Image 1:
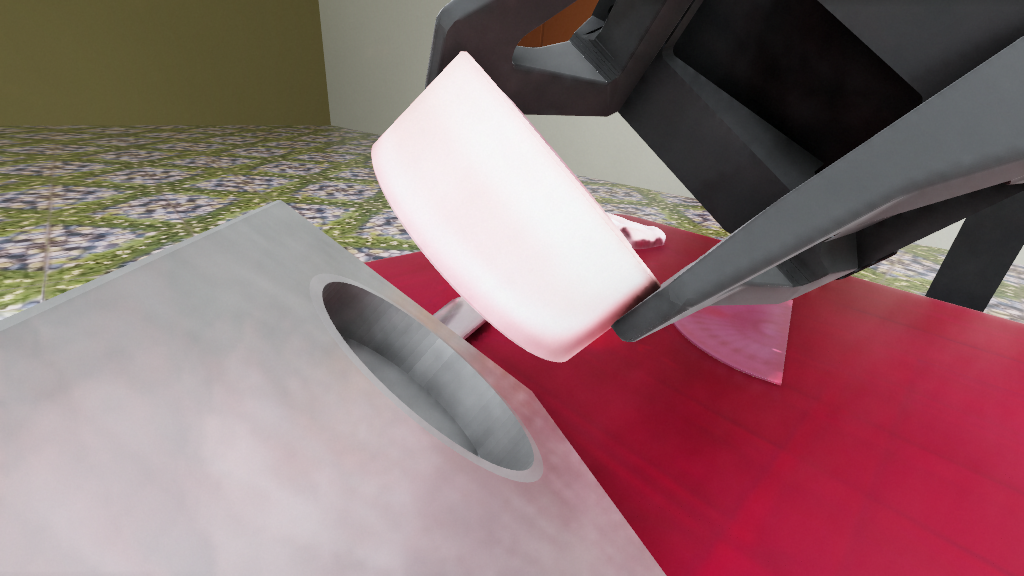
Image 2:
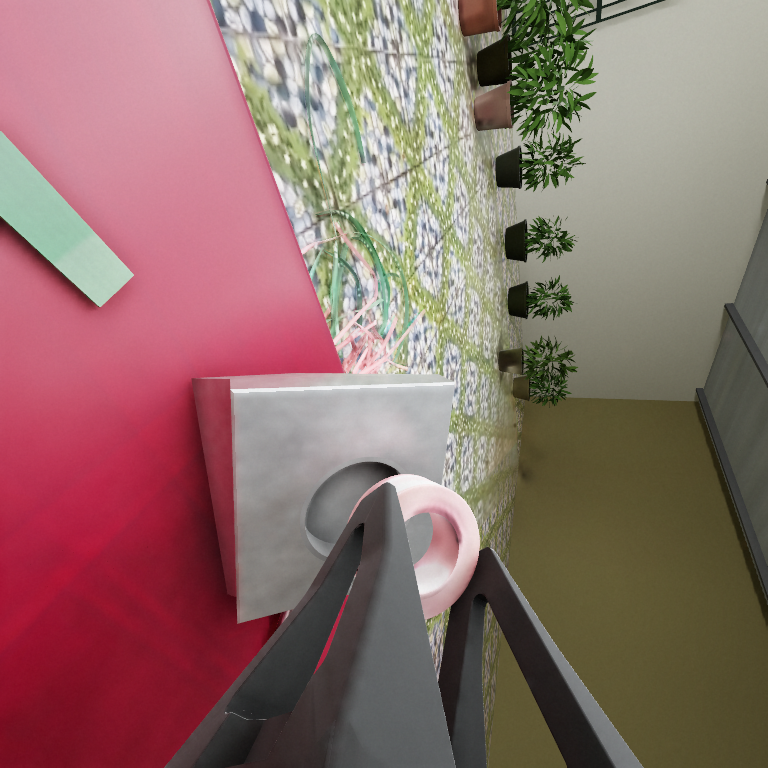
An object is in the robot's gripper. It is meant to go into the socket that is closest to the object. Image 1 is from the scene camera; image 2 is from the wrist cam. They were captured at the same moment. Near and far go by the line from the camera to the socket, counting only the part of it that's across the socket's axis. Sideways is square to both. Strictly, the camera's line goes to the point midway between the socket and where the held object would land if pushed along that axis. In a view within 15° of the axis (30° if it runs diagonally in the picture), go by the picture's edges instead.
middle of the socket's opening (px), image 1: x=435, y=368
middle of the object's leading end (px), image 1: x=481, y=250
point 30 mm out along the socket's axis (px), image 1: x=548, y=240
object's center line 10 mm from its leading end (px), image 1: x=527, y=208
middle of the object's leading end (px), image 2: x=401, y=533
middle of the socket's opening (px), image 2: x=360, y=512
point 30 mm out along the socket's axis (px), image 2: x=389, y=561
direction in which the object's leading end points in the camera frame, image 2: [-0.36, 0.03, 0.93]
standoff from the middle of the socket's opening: 20.8 mm
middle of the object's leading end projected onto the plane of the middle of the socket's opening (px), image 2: x=381, y=503
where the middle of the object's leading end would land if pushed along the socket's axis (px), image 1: x=396, y=346
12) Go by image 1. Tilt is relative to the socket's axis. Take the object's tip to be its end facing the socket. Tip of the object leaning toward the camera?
No
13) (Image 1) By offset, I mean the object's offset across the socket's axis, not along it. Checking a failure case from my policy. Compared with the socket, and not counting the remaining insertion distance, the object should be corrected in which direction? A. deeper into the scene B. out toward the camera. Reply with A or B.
A
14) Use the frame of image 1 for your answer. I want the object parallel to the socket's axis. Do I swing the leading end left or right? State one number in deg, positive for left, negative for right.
-7.5
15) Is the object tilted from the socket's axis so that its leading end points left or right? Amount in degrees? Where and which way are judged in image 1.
7.5° left
